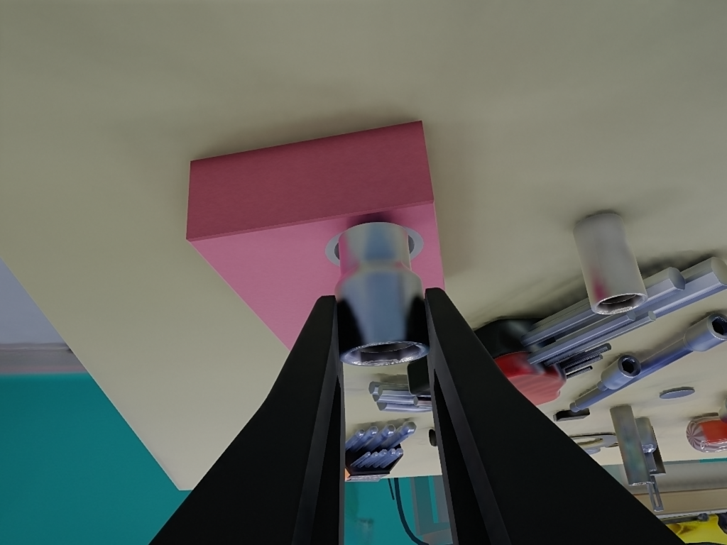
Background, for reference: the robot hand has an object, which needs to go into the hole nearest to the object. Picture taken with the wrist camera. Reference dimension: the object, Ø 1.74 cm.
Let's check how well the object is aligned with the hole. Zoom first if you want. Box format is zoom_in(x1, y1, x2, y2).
zoom_in(250, 120, 540, 410)
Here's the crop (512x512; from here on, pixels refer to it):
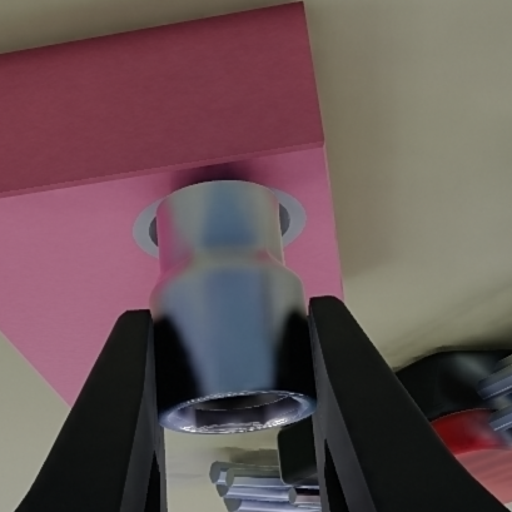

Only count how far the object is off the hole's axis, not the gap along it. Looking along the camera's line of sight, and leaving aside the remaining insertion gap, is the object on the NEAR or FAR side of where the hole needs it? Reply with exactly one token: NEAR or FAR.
NEAR

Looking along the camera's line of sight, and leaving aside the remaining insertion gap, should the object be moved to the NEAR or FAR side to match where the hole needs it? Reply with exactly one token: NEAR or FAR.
FAR

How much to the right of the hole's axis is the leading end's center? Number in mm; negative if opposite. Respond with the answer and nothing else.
0

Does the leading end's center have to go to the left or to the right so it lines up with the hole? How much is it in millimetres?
0 mm

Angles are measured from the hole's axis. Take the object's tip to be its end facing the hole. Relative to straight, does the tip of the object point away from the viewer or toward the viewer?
toward

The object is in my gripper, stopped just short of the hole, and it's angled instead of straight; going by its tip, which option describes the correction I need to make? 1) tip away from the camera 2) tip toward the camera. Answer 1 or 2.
1

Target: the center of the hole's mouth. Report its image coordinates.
(219, 227)

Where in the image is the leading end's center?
(216, 207)

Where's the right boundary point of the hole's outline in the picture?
(290, 220)

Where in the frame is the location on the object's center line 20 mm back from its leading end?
(233, 372)

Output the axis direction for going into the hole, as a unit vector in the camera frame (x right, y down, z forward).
[-0.08, -0.90, 0.44]

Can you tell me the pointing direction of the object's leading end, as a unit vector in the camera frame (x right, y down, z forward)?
[-0.09, -0.92, 0.38]

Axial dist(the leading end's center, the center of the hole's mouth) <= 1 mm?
no

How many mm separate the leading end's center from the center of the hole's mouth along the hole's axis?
4 mm

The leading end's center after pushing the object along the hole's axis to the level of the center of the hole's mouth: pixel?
(214, 180)

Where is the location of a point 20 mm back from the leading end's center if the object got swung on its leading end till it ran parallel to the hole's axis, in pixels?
(232, 368)

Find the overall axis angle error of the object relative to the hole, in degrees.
3.8°
